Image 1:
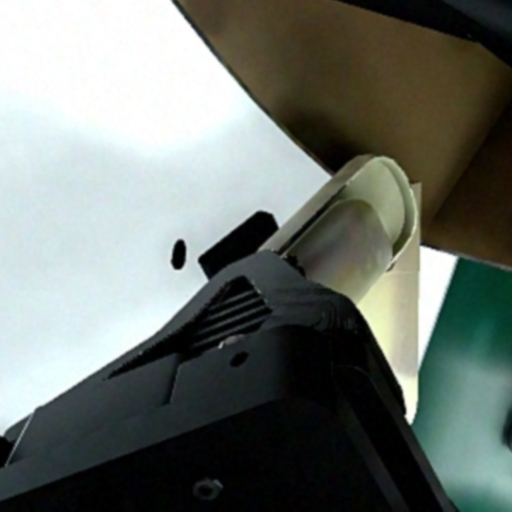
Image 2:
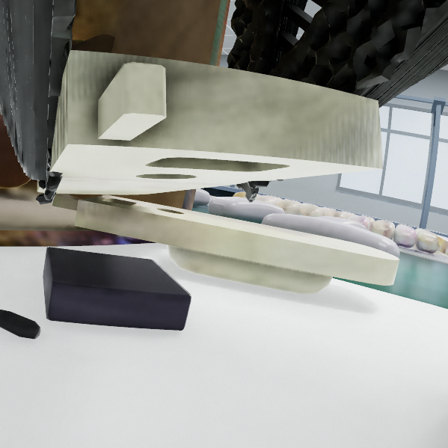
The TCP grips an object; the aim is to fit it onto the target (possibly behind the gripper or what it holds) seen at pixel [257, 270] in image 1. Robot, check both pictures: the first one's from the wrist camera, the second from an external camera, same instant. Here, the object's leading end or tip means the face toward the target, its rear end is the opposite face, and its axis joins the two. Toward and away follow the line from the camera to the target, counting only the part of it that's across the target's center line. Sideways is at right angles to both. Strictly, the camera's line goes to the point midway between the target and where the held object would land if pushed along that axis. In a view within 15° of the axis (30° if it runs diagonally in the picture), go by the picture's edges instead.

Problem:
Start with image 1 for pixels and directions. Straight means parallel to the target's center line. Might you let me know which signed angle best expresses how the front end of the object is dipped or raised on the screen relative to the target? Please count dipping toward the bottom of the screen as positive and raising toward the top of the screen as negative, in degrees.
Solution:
+11°
